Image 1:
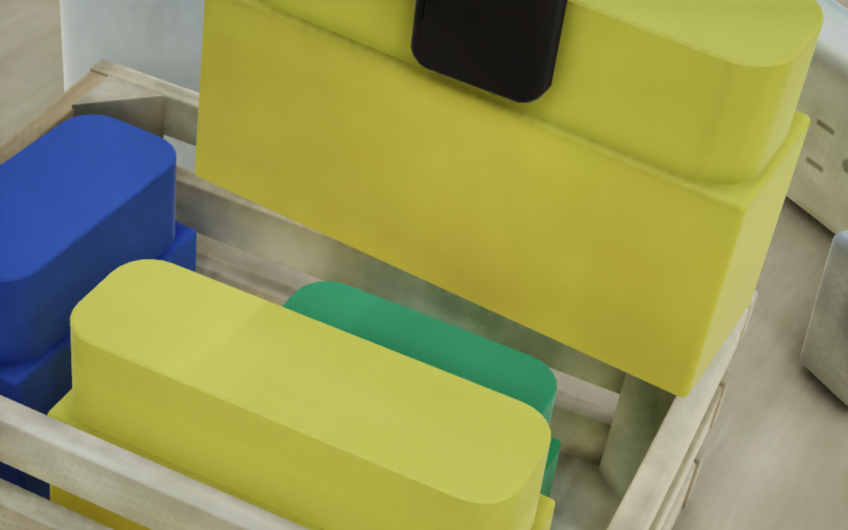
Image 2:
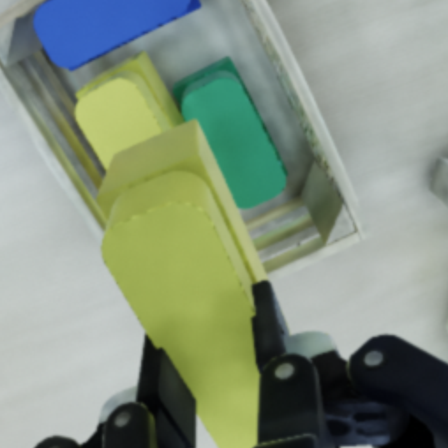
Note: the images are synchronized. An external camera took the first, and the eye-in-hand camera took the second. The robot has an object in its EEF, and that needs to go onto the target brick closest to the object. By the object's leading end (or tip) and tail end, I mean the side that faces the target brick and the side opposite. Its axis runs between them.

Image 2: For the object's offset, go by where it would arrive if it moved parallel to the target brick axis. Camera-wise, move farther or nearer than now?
Nearer
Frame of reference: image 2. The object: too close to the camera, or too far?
Too far
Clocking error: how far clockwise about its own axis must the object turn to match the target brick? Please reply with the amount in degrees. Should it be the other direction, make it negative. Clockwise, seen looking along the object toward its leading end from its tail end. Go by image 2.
-4
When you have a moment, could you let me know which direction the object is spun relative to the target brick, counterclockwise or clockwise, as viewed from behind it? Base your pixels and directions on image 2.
Clockwise
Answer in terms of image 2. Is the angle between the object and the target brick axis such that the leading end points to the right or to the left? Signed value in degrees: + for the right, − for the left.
-1
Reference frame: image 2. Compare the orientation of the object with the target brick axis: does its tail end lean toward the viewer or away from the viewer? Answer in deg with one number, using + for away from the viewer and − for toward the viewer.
1
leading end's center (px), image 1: (468, 236)
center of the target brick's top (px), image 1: (409, 356)
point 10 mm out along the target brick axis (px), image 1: (414, 318)
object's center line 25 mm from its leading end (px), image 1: (491, 116)
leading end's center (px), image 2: (209, 251)
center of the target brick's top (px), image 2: (235, 145)
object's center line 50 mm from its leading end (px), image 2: (215, 335)
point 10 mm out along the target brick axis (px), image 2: (236, 152)
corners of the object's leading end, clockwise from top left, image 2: (111, 154), (196, 117), (290, 330), (219, 356)
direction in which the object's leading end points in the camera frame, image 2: [0.04, -0.44, 0.90]
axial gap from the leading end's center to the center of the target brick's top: 51.6 mm
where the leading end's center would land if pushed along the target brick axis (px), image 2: (207, 198)
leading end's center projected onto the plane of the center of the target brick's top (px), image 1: (436, 449)
